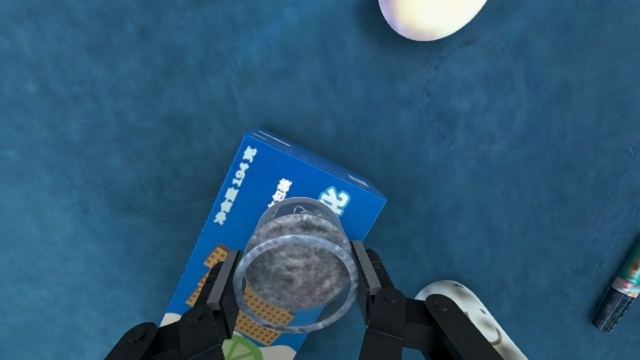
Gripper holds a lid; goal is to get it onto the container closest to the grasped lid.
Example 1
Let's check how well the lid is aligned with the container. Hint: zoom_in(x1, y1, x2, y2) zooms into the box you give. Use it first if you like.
zoom_in(230, 160, 430, 360)
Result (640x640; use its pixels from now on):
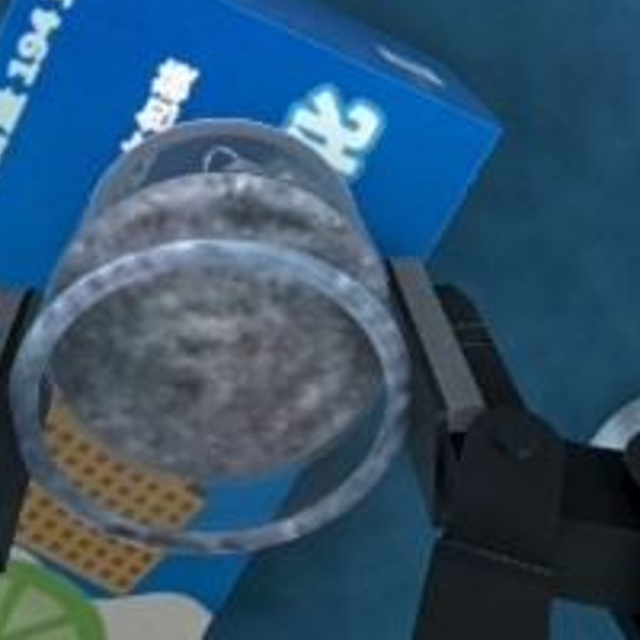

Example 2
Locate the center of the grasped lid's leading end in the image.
(215, 383)

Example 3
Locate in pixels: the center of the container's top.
(221, 333)

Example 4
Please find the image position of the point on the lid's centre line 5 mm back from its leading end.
(214, 407)

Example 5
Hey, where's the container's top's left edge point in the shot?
(39, 334)

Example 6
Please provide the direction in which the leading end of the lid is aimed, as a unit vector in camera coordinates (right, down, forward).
[-0.07, -0.37, 0.92]

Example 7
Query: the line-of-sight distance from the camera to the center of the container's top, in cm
14.5 cm

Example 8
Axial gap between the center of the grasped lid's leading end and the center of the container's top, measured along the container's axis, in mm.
7.3 mm

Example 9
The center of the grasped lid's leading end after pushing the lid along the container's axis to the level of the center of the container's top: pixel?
(215, 355)

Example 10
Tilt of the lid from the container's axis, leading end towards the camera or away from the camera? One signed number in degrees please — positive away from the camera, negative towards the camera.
-7

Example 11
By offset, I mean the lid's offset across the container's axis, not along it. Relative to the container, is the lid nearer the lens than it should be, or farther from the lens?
Farther

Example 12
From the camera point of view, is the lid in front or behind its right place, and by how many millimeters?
Behind, 4.0 mm
